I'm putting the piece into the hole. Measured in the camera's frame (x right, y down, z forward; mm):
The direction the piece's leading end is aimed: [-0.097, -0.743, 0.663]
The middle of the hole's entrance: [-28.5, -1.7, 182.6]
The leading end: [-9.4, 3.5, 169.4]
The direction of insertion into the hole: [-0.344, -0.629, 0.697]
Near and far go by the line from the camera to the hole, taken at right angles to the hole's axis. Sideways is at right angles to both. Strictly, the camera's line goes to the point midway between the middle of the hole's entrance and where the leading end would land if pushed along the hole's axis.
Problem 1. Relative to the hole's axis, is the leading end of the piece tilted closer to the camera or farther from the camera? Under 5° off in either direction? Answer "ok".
ok
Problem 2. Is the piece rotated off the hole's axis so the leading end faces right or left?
Right
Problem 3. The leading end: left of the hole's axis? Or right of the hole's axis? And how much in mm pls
Right, 14.1 mm
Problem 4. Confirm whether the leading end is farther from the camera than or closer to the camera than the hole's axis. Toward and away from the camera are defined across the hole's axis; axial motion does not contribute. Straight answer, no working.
Closer
